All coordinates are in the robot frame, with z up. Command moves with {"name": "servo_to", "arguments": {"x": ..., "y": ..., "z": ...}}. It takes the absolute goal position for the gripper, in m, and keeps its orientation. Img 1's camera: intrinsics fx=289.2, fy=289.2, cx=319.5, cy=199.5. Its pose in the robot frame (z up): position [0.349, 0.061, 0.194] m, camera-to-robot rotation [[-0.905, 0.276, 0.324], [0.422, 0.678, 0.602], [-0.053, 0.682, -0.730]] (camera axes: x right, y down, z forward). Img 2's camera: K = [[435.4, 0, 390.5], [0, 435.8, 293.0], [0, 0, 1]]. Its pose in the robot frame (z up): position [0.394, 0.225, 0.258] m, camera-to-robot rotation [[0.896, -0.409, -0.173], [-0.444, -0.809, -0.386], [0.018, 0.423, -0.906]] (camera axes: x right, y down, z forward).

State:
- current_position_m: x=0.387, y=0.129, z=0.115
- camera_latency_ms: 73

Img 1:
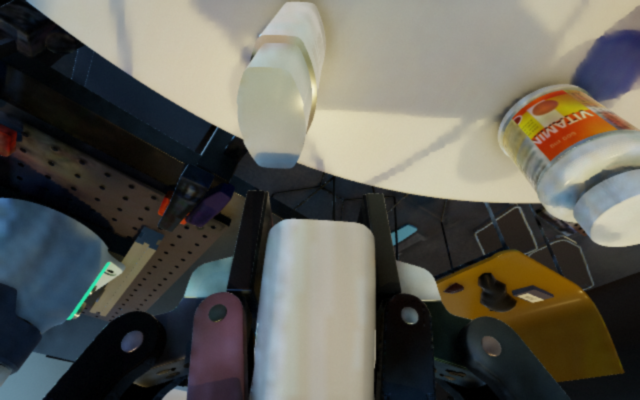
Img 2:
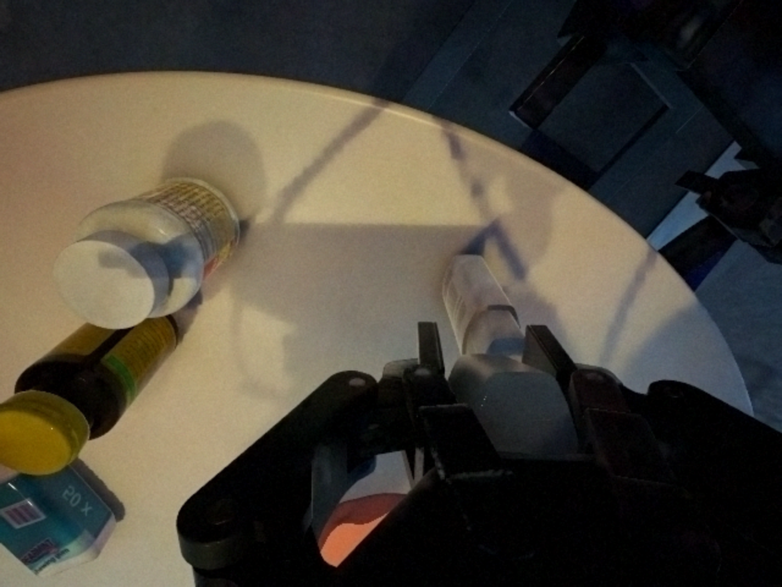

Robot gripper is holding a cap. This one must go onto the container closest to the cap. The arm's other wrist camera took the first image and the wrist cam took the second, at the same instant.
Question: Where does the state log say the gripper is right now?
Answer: x=0.387, y=0.129, z=0.115

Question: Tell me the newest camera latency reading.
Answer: 73 ms
